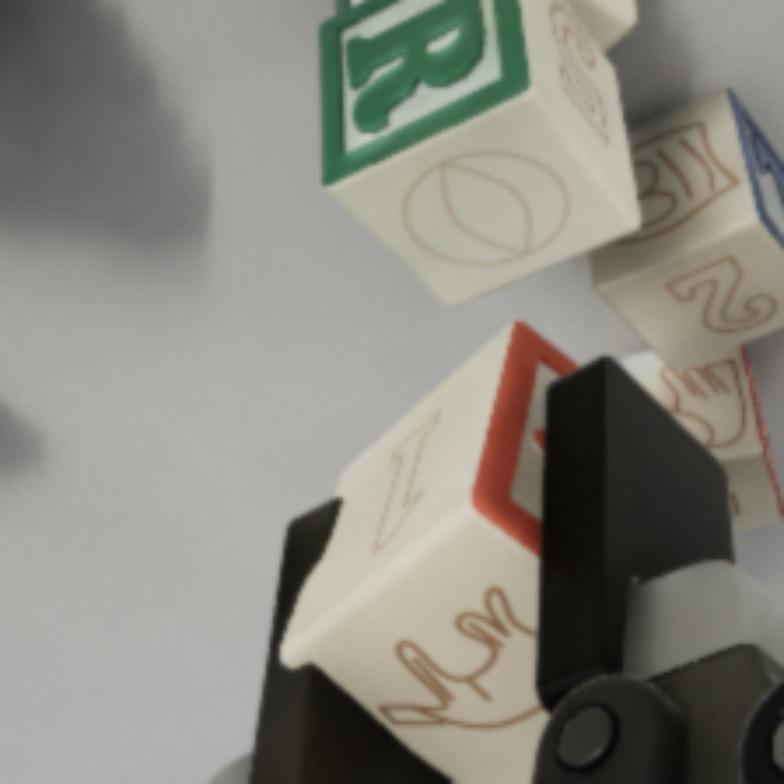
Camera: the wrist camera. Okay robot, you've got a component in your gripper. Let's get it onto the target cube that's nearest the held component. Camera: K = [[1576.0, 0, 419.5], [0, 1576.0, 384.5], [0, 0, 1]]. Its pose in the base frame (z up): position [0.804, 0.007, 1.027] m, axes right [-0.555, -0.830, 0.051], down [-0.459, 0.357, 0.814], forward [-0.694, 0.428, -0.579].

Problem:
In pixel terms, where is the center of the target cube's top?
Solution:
(486, 210)
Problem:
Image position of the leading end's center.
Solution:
(527, 472)
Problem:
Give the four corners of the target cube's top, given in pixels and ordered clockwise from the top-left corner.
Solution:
(317, 188), (531, 86), (646, 231), (448, 315)
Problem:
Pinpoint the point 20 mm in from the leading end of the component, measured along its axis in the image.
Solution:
(502, 600)
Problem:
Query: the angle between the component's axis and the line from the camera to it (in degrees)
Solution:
41°
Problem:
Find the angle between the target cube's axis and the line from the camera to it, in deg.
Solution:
49°
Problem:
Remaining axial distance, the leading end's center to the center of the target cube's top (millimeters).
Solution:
39.5 mm
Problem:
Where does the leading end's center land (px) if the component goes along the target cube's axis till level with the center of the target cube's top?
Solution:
(498, 203)
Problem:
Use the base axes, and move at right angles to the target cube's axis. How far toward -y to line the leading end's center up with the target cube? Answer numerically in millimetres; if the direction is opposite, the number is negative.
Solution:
-1.9
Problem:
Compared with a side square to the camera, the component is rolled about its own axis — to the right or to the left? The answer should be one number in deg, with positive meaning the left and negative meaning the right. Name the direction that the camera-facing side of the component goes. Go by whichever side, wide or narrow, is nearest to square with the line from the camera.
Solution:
-33
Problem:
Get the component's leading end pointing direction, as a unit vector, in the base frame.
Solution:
[-0.37, -0.03, -0.93]
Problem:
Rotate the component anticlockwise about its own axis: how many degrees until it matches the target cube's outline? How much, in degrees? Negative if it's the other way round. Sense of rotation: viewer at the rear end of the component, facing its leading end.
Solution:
-20
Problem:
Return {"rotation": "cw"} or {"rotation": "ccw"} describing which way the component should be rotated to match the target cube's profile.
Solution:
{"rotation": "cw"}
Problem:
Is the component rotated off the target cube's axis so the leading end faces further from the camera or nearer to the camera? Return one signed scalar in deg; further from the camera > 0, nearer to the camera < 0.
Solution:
19
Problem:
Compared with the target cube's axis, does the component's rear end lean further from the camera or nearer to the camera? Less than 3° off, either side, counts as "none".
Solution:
Nearer
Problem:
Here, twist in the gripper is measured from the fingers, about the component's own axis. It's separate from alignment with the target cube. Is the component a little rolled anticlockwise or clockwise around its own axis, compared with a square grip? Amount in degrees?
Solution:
Anticlockwise, 11°
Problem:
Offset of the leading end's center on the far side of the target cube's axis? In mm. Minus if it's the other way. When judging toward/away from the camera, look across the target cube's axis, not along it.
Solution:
-1.0
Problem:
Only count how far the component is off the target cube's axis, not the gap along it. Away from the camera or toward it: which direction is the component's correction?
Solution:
Away from the camera.
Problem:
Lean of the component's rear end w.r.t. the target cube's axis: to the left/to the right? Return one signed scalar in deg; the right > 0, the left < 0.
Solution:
-11
